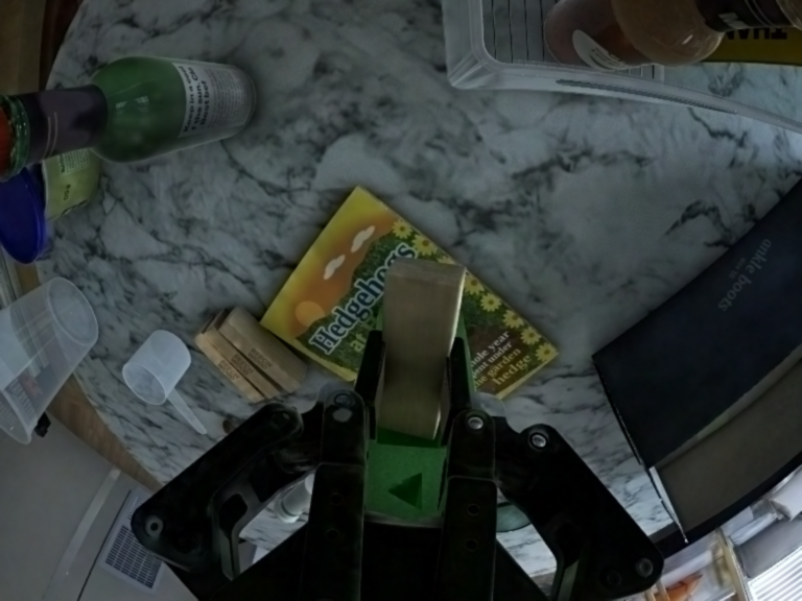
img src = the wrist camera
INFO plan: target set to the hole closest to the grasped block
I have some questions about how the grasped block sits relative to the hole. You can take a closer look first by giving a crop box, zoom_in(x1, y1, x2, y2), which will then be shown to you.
zoom_in(310, 220, 560, 470)
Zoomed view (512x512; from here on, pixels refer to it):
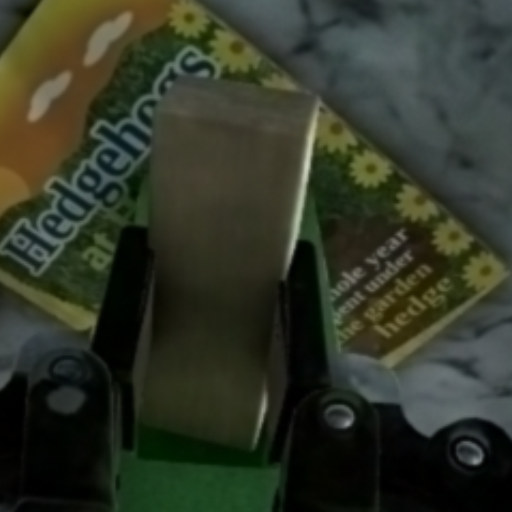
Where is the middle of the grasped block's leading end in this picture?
(205, 416)
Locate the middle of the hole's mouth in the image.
(205, 428)
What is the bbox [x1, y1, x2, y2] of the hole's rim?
[129, 389, 279, 469]
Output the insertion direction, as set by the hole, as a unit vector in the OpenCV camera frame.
[-0.06, 0.87, 0.49]
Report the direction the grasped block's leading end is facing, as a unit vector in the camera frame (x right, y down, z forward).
[-0.04, 0.87, 0.50]
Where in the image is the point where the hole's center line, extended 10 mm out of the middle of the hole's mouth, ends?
(209, 398)
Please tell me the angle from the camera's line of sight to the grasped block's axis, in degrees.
41.4°
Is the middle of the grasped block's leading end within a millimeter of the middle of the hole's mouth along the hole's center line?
yes
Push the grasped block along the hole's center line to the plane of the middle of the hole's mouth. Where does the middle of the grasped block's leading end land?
(204, 417)
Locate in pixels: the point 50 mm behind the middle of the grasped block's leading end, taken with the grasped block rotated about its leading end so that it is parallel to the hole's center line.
(225, 231)
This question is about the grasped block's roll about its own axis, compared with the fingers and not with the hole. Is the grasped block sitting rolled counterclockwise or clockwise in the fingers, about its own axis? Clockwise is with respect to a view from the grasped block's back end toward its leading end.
clockwise
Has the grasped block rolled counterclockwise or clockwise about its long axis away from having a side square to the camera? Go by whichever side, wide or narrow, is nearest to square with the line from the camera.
clockwise
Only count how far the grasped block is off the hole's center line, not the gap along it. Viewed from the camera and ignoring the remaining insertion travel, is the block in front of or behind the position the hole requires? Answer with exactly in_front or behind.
behind
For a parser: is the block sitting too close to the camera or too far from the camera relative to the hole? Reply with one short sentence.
It is too far from the camera.
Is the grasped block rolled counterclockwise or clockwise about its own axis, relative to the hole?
clockwise
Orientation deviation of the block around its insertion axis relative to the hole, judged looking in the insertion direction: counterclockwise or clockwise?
clockwise
